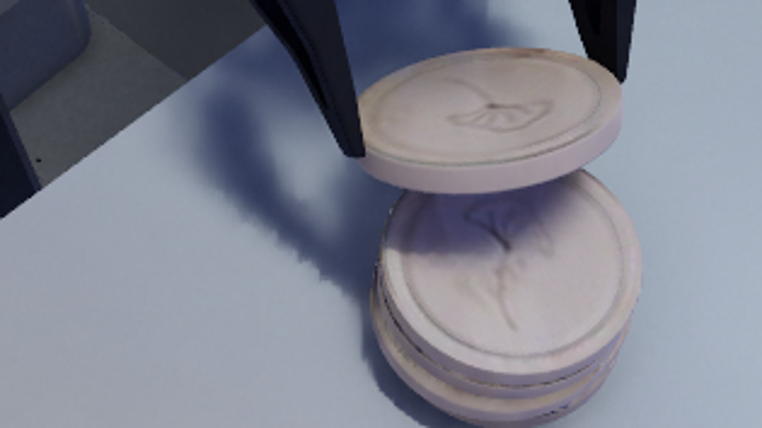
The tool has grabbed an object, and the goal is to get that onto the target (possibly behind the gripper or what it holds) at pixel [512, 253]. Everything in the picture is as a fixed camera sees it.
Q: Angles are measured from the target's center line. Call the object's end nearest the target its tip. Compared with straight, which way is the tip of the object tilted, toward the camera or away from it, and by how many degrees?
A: Toward the camera, 26°

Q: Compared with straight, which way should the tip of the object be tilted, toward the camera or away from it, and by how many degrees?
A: Away from the camera, 26°

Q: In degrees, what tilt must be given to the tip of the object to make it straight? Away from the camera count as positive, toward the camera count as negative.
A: +26°

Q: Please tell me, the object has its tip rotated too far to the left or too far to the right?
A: Too far to the right.

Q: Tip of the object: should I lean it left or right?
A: Left.

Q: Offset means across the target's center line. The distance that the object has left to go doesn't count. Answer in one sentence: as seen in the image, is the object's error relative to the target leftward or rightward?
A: Its error is leftward.

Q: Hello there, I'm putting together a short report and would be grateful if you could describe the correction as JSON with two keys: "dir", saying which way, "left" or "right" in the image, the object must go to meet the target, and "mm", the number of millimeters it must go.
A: {"dir": "right", "mm": 15.6}

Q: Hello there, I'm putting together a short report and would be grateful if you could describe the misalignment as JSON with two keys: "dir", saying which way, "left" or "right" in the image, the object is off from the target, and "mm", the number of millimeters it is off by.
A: {"dir": "left", "mm": 15.6}

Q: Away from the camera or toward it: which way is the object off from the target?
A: away

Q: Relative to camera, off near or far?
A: Far

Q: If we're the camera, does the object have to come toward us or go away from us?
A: toward us
